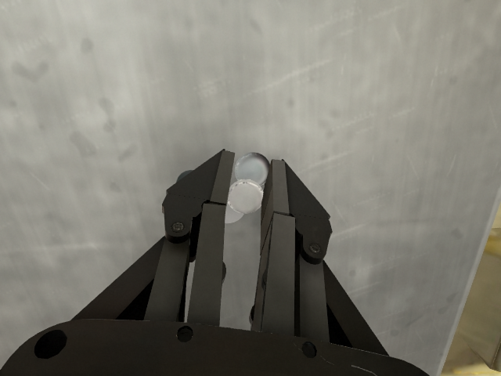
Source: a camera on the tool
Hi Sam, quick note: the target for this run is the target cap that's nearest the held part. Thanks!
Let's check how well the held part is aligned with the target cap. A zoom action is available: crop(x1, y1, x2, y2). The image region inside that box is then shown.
crop(180, 130, 310, 260)
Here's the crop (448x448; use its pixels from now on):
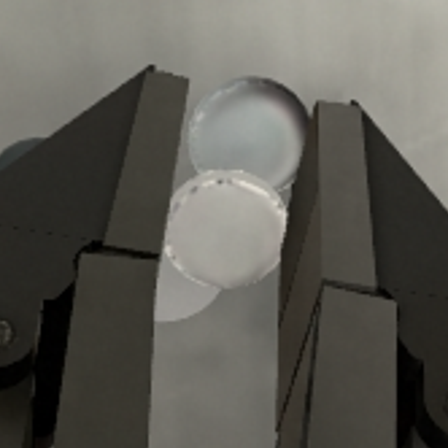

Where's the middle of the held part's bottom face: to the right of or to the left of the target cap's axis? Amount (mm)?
left, 6.9 mm

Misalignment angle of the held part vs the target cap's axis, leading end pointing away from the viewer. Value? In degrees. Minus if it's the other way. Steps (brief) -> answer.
Leading end at (225, 227)
10 mm back along its center line: (227, 258)
If it were straight, that would be at (230, 254)
The difference has a component of 2.7 px away from the viewer
At about 6.34 px/mm, that's 2.7 / 6.34 = 0.4 mm
Its tail end leans asin(0.4 / 10) = 2° that way, so its leading end points toward the viewer
So: -2

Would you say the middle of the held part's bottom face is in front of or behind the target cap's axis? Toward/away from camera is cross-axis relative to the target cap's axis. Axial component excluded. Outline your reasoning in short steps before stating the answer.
Leading end at (225, 227), target cap at (251, 142)
Gap along the axis ≈ 3.6 mm
Pushed straight on, it lands at (223, 218)
Its miss has a component of 67.1 px away from the viewer
Scale that way ≈ 6.07 px/mm
Offset = 67.1 / 6.07 = 11.1 mm
So: behind

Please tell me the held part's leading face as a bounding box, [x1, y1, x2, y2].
[162, 169, 288, 282]

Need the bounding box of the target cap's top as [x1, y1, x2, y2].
[189, 80, 314, 200]

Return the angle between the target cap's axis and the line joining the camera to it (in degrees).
19°

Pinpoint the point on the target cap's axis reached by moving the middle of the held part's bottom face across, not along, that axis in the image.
(254, 150)
